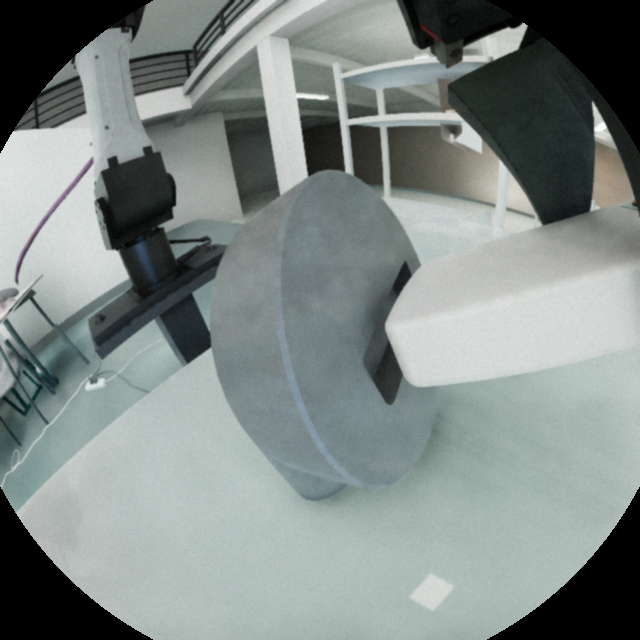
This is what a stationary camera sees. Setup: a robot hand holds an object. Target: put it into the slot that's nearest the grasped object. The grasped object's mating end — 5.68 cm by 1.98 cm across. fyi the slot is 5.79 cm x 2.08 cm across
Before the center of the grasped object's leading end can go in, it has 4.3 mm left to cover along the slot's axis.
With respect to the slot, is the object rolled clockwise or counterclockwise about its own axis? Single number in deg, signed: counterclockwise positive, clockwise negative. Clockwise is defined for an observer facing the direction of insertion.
-9

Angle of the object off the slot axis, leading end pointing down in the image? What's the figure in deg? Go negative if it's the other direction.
1

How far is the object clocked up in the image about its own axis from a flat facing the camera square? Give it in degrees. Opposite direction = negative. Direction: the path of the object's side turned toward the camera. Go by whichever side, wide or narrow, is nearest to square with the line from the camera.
-21

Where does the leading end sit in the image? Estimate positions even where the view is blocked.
(412, 312)

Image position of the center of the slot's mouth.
(401, 320)

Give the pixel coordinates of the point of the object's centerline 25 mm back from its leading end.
(489, 293)

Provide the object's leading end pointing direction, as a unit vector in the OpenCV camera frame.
[-0.75, 0.20, 0.63]

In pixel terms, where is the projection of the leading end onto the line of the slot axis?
(413, 317)

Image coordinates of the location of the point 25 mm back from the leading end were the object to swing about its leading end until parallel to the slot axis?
(489, 295)

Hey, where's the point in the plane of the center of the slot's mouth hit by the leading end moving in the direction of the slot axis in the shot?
(399, 314)

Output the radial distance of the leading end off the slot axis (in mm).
1.8
